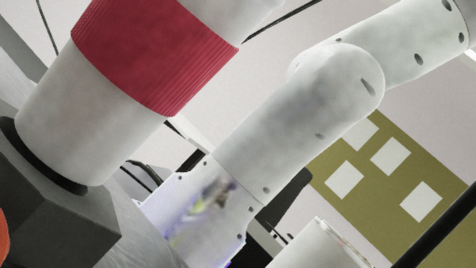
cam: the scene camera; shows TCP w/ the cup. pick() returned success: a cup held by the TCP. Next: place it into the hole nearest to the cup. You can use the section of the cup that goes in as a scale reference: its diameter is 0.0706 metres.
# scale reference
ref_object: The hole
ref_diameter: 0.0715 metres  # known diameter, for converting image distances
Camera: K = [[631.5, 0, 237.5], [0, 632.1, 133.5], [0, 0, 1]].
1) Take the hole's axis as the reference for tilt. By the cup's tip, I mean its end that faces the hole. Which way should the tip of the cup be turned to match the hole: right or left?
Left
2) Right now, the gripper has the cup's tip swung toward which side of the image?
Right
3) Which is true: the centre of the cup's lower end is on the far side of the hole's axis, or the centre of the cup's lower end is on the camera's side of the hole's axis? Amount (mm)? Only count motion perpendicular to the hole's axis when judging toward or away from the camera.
Unclear from this view: probably between 4 mm to the camera's side and 7 mm to the far side. I'd look again from closer, or from another side.
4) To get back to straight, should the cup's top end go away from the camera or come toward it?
Away
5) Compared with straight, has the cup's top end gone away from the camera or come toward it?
Toward
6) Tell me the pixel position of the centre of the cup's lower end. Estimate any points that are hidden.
(59, 150)
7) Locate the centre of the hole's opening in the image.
(44, 156)
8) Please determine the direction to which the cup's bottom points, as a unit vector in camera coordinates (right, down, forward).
[-0.66, 0.74, 0.16]
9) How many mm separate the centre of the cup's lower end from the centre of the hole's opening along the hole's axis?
9 mm
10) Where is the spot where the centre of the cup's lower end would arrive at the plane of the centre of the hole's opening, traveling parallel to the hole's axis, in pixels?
(49, 161)
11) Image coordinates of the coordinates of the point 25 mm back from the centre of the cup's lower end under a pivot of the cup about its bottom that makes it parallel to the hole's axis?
(87, 121)
